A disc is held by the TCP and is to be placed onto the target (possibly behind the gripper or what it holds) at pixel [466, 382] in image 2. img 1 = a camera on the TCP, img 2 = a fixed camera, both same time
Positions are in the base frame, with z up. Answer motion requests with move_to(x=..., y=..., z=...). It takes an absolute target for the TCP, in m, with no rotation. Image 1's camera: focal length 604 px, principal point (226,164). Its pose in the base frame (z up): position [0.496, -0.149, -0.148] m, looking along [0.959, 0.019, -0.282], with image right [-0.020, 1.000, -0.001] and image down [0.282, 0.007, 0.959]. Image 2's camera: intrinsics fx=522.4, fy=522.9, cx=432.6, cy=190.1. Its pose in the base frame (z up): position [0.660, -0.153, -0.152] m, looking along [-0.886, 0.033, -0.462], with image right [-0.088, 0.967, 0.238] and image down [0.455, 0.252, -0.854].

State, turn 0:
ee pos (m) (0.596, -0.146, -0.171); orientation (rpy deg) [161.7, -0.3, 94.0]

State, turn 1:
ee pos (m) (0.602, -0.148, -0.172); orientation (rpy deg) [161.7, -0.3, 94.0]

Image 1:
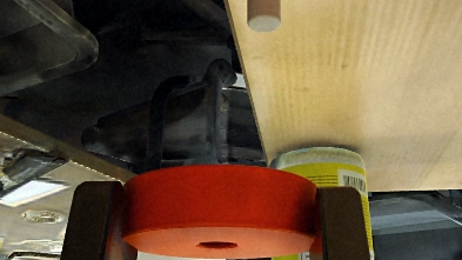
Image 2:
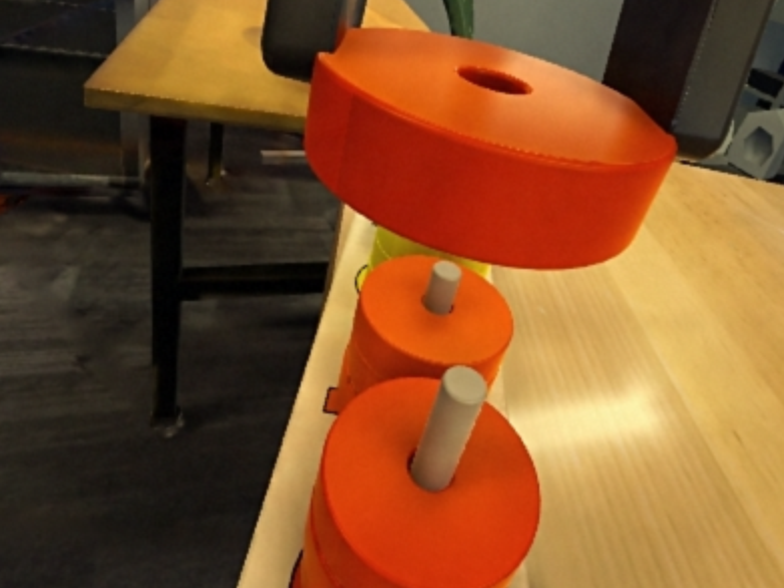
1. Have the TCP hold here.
move_to(x=0.602, y=-0.148, z=-0.172)

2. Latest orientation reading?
[161.7, -0.3, 94.0]

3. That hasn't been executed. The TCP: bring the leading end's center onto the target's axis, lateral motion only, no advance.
move_to(x=0.600, y=-0.139, z=-0.172)
